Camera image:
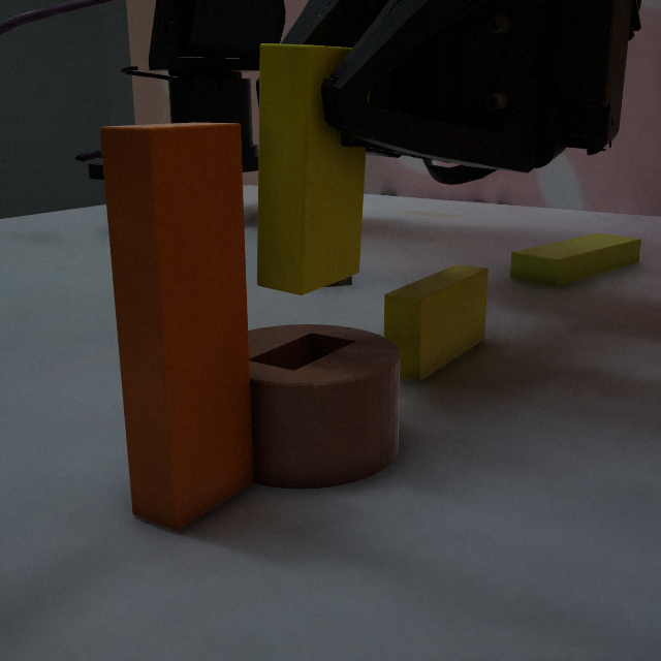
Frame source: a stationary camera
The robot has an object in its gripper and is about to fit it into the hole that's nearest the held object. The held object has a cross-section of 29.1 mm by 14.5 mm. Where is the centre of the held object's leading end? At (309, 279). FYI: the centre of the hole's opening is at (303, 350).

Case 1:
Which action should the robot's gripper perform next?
Swing the object's top 3° left and 3° farther from the camera, pivoting on its bottom. Move the object 2.0 mm left and 1.8 mm closer to the camera. Then slide it straight in.
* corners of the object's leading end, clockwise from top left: (255, 286), (316, 265), (360, 273), (302, 296)
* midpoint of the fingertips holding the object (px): (301, 105)
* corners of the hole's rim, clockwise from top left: (246, 360), (311, 332), (356, 341), (294, 370)
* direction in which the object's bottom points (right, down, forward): [-0.04, 0.94, 0.32]
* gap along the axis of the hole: 19.4 mm
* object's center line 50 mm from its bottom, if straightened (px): (307, 85)
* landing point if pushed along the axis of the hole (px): (310, 348)
